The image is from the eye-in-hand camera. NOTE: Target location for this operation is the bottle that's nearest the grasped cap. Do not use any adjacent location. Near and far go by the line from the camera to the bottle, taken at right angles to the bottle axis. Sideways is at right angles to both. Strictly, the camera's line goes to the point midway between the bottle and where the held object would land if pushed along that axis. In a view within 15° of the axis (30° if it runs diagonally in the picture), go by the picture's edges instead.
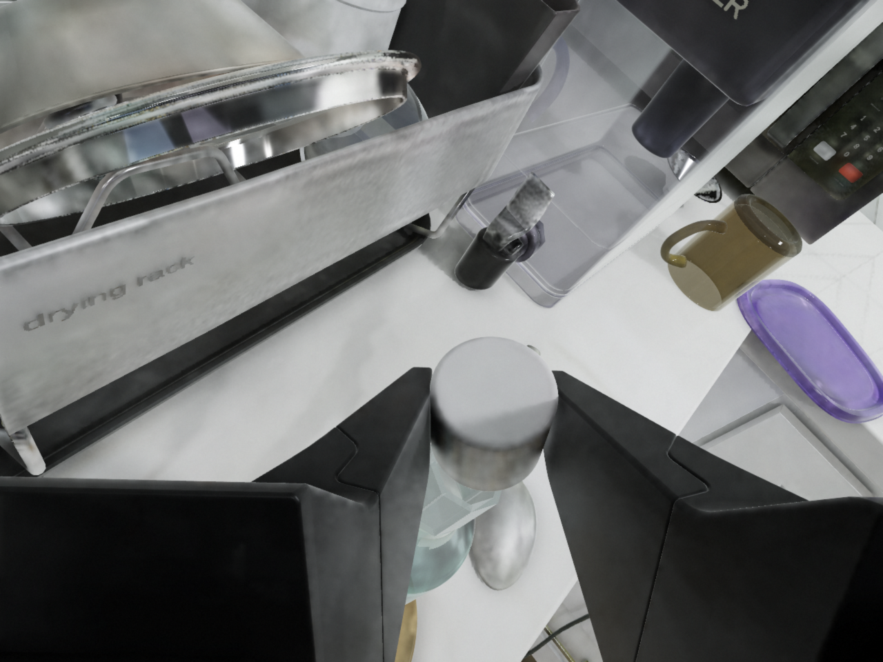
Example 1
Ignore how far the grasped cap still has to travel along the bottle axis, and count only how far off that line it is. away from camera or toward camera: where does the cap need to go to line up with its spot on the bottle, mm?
toward camera, 3.5 mm

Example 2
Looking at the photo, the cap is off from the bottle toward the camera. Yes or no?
No

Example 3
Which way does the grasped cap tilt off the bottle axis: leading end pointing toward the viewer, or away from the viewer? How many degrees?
Away, 21.7°
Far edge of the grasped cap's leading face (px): (521, 401)
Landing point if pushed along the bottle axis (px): (470, 449)
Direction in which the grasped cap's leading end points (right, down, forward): [0.00, 0.57, 0.82]
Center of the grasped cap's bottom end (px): (486, 436)

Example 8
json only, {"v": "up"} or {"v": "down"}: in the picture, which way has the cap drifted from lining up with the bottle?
{"v": "up"}

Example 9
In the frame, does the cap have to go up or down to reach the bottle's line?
It has to go down in the frame.

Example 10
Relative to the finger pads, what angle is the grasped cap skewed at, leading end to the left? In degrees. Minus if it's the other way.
-1.2
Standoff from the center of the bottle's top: 6.7 mm
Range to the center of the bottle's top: 11.4 cm
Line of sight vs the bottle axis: 36.4°
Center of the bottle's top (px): (469, 468)
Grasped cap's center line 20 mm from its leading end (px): (493, 390)
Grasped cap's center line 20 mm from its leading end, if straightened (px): (540, 390)

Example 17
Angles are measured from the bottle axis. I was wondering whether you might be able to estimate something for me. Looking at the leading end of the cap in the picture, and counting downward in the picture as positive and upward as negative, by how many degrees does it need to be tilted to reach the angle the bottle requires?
-14.7°
